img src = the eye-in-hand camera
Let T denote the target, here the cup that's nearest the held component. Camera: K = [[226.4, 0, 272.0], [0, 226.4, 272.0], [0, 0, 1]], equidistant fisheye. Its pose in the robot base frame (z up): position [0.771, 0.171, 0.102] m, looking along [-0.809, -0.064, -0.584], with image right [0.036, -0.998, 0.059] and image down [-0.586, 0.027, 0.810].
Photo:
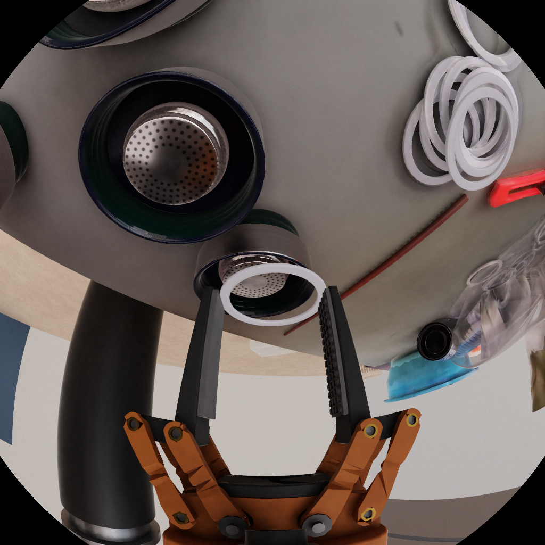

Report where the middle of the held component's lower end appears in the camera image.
(273, 299)

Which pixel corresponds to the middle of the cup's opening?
(254, 292)

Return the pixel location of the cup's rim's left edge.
(197, 294)

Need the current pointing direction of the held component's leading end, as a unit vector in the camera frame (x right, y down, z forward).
[-0.03, -0.76, 0.65]

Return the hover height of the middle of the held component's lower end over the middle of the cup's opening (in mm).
4.2 mm

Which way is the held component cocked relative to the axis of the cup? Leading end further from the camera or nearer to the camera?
further

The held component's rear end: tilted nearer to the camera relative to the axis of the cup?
yes

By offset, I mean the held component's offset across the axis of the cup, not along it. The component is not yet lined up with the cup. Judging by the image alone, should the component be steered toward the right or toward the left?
Toward the left

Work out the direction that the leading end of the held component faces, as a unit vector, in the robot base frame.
[-0.08, -0.03, -1.00]

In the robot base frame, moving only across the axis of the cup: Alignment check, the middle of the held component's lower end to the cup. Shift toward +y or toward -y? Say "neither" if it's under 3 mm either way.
+y

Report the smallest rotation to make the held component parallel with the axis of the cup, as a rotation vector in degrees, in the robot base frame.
[2, -5, 0]
